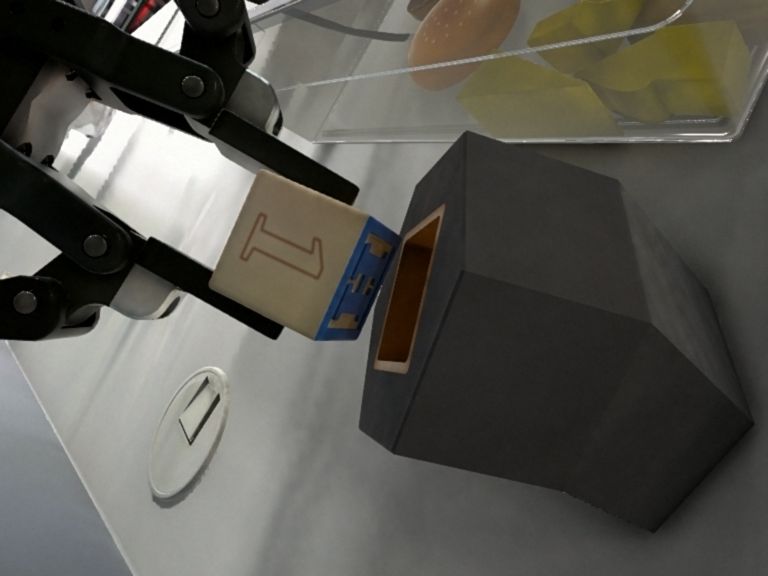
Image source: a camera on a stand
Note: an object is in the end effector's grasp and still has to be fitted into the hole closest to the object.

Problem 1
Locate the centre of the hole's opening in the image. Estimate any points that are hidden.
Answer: [405, 294]
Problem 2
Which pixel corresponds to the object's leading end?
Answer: [364, 285]
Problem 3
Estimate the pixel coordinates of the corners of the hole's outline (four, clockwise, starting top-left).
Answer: [404, 241], [441, 212], [406, 362], [376, 361]
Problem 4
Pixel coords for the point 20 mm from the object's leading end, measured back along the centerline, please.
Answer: [295, 253]
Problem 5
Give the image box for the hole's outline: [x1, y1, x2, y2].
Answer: [376, 212, 441, 362]
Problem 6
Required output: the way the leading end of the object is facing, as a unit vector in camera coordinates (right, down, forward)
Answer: [0.87, 0.40, -0.28]
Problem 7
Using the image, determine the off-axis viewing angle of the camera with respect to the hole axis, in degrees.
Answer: 78
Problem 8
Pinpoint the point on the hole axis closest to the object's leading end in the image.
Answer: [364, 283]
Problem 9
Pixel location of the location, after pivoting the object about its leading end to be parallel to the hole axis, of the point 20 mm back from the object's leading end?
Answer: [282, 263]
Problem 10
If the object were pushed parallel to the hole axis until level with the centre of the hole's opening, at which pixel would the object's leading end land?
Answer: [405, 296]
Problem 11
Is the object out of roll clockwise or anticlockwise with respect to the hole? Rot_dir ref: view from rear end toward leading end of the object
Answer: clockwise
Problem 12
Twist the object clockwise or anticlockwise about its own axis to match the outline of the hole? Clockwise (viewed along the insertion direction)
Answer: anticlockwise
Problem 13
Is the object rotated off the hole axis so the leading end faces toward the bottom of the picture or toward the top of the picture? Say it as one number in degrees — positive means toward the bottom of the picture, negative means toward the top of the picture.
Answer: 9
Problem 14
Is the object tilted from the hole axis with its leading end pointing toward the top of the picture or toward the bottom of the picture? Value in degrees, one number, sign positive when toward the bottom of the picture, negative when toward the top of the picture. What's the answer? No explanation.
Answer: 9
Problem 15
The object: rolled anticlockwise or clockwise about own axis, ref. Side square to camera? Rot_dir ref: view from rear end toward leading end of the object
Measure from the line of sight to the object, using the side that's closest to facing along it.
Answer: clockwise
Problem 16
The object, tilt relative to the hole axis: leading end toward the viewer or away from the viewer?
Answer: toward
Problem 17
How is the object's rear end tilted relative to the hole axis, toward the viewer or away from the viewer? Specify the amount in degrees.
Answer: 26 deg away
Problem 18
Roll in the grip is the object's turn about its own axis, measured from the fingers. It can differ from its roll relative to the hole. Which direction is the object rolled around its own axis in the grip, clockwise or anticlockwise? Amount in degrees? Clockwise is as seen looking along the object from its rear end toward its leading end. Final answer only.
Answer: 7 deg clockwise
